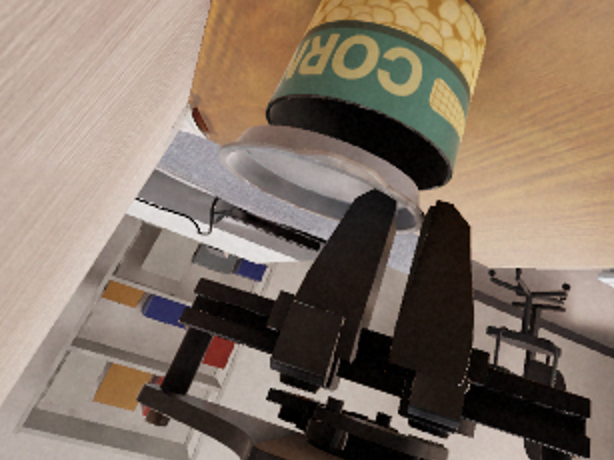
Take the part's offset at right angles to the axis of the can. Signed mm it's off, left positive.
6 mm

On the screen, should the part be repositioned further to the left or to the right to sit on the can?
It should be repositioned further to the right.
